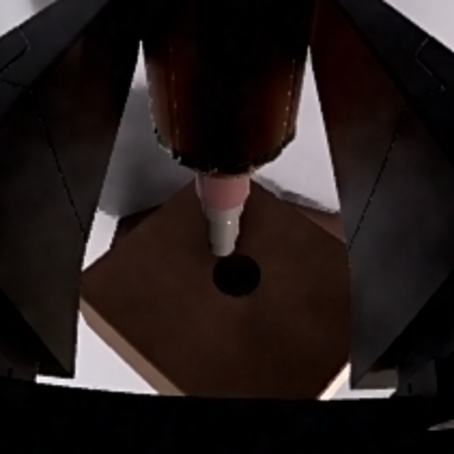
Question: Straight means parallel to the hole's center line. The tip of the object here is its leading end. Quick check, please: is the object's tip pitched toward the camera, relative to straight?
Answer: No
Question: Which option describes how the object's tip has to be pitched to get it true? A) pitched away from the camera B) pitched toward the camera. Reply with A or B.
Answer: B
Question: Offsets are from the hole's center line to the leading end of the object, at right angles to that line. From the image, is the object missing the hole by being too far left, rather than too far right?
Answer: Yes
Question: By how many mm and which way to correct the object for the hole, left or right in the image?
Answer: 5 mm right
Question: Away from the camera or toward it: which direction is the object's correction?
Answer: Toward the camera.
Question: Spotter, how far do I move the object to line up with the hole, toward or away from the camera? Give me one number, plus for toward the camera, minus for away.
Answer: +8 mm
